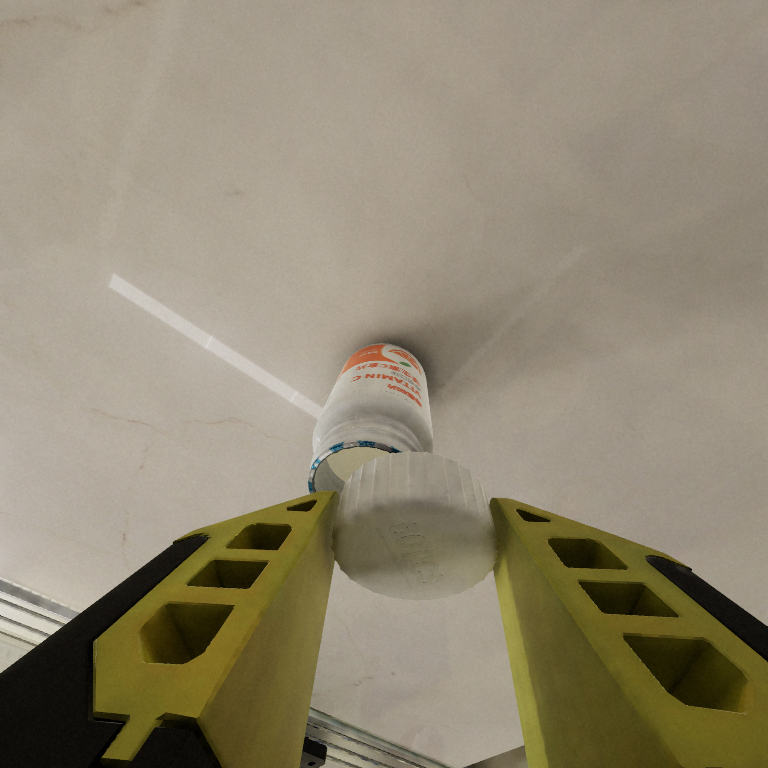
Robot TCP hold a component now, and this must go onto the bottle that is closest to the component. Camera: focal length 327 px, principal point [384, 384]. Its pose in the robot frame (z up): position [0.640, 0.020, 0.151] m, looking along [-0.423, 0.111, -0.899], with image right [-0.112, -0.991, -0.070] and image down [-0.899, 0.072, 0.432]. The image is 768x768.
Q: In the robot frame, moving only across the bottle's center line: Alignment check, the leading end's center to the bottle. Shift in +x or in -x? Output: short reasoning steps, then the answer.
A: Move right ≈ -14.1 mm, along [-0.16, -0.99, 0.00]
Move away from the camera ≈ -0.5 mm, along [-0.99, 0.16, 0.00]
x: -14.1 × -0.16 + -0.5 × -0.99 = 2.8 mm
Final answer: +x

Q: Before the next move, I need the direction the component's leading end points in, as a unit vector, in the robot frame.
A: [0.06, 0.00, -1.00]

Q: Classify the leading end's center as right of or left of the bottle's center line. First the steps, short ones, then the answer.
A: Leading end at [412, 506], bottle at [365, 490]
Gap along the axis ≈ 4.2 mm
Pushed straight on, it lands at [412, 496]
Its miss has a component of 47.1 px right
Scale that way ≈ 3.33 px/mm
Offset = 47.1 / 3.33 = 14.1 mm
Final answer: Right

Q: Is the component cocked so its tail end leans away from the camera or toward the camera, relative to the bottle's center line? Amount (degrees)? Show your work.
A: Leading end at [412, 506]
10 mm back along its center line: [413, 537]
If it were straight, that would be at [412, 536]
The difference has a component of 1.5 px away from the camera
At about 2.68 px/mm, that's 1.5 / 2.68 = 0.6 mm
Its tail end leans asin(0.6 / 10) = 3° that way, so its leading end points toward the camera
Final answer: Away, 3°

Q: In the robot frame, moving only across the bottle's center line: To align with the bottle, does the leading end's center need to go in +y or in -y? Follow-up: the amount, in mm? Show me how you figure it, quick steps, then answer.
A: Move right ≈ -14.1 mm, along [-0.16, -0.99, 0.00]
Move away from the camera ≈ -0.5 mm, along [-0.99, 0.16, 0.00]
y: -14.1 × -0.99 + -0.5 × 0.16 = 13.9 mm
Final answer: +y, 13.9 mm

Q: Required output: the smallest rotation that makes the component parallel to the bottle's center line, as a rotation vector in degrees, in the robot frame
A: [0, 3, 0]

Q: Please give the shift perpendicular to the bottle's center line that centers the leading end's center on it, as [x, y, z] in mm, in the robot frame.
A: [2.8, 13.9, 0.0]
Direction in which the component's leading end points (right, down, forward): [0.06, -0.48, 0.87]
